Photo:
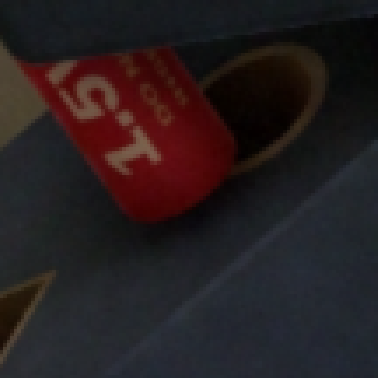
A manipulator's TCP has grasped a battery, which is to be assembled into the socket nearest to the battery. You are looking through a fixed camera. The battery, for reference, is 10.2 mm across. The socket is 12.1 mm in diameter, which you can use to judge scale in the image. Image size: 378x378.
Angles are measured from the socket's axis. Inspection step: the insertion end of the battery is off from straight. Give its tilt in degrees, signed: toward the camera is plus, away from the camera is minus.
6°
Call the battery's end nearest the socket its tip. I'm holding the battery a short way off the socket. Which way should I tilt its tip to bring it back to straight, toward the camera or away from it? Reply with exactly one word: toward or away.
away
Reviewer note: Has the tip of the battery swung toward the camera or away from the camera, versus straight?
The tip has swung 6° toward the camera.
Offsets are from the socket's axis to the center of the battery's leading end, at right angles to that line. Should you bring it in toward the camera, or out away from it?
Out away from it
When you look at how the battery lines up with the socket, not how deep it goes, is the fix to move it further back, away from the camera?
Yes
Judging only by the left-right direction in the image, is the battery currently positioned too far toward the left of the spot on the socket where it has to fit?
Yes
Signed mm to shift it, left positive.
-7.0 mm
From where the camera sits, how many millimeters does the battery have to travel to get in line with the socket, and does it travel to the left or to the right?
7.0 mm, to the right
